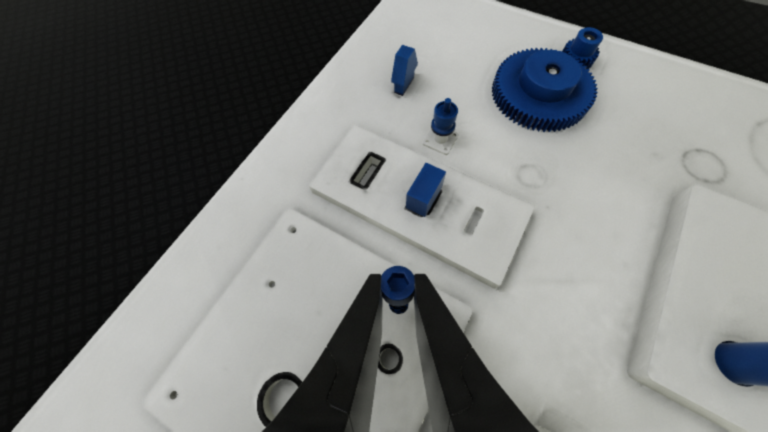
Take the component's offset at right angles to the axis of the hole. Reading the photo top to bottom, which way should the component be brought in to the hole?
Toward the bottom
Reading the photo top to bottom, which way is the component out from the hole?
Toward the top
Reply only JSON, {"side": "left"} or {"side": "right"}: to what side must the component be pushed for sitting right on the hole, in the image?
{"side": "left"}
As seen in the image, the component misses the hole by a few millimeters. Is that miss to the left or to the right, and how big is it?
To the right, 4.7 mm
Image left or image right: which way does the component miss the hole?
Image right
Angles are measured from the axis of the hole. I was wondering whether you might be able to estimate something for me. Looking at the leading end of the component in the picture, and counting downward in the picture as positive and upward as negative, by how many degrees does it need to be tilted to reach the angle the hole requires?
-8°
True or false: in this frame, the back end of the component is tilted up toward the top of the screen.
True
